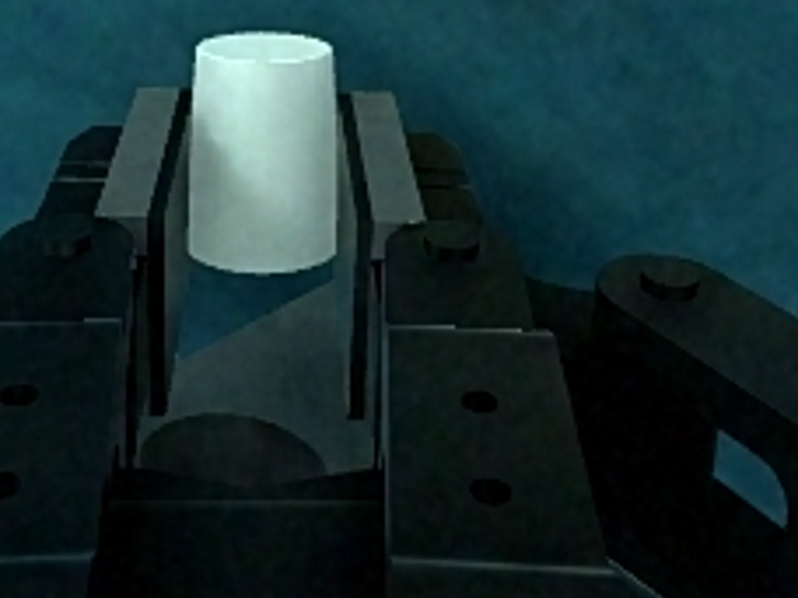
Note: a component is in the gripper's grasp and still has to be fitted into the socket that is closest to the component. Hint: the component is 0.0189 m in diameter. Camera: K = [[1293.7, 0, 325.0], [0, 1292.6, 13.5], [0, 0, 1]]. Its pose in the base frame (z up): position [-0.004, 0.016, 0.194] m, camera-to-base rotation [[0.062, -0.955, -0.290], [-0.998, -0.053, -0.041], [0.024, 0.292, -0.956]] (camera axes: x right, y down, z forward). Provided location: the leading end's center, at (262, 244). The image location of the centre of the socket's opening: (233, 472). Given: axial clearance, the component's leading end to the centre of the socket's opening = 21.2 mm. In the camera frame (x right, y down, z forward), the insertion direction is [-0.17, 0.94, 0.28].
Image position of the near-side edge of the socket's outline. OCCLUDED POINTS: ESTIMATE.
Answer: (222, 539)
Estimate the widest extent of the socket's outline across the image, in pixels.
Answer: 198 px
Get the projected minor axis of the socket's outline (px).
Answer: 125 px
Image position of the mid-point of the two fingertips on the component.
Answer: (264, 188)
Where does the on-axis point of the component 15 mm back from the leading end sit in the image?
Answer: (263, 123)
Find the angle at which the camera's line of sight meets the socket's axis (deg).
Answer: 54°
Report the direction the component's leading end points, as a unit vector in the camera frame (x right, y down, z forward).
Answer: [-0.02, 0.98, 0.19]
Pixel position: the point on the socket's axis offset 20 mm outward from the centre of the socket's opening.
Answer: (260, 318)
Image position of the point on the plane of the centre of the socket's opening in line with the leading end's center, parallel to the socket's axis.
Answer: (236, 395)
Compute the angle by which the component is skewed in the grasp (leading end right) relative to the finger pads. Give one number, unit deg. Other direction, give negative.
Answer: 0
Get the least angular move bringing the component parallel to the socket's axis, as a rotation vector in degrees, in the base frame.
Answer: [-1, -6, -8]
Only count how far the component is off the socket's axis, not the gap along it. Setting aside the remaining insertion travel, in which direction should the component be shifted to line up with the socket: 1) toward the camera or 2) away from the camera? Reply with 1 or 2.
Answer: 1
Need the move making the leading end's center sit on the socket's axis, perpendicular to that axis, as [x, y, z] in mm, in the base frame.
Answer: [0.0, -0.3, 15.3]
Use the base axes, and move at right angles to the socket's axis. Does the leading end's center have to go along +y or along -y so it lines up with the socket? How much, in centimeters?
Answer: -y, 0.03 cm
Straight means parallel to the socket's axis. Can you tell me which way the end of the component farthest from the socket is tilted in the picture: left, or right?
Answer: Left
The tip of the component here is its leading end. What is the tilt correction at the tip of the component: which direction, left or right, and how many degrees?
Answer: Left, 9°
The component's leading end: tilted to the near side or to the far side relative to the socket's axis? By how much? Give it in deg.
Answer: near side, 5°
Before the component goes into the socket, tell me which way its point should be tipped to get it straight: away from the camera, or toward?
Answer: Away
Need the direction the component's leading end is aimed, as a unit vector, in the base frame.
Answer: [-0.99, -0.04, 0.10]
